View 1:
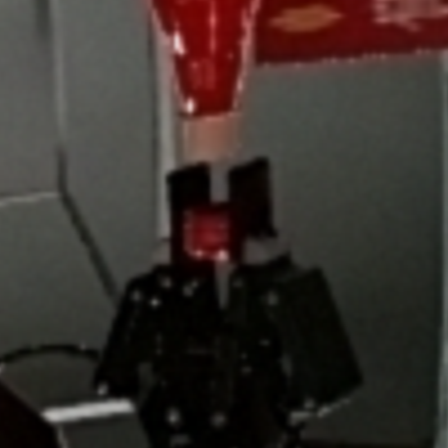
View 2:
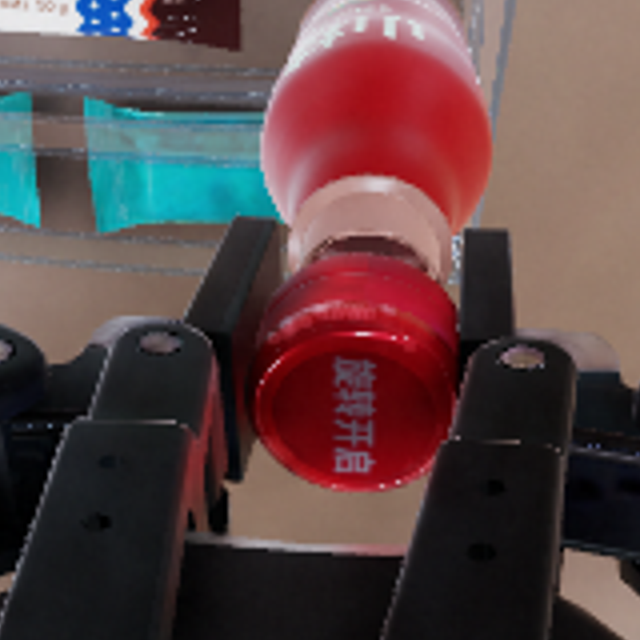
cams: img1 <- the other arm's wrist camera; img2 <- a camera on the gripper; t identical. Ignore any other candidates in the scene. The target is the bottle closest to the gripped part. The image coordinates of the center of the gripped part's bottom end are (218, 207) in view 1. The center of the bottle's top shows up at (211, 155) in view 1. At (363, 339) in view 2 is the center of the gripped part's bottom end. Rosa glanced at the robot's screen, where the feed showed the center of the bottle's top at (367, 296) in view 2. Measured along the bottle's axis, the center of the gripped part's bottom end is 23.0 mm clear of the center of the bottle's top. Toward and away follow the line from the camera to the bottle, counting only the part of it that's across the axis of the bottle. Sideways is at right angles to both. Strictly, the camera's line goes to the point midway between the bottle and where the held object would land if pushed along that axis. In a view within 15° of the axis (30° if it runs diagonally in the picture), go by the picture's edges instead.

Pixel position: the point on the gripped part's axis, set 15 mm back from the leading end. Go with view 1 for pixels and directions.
(218, 243)
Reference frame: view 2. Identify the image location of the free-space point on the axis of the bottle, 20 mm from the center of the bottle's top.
(363, 356)
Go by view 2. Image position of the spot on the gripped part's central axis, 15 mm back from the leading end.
(356, 398)
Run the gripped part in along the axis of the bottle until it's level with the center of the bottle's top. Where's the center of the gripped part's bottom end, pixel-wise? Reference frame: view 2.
(368, 271)
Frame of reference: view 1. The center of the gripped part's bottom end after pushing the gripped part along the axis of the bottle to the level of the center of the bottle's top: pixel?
(217, 152)
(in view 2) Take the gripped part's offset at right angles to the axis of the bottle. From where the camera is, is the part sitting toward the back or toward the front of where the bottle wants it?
front
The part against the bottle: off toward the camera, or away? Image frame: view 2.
toward the camera
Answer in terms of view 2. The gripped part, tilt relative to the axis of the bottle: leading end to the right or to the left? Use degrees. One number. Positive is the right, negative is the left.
1
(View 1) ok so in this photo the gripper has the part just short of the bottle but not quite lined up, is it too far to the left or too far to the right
too far to the right
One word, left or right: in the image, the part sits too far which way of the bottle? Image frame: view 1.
right
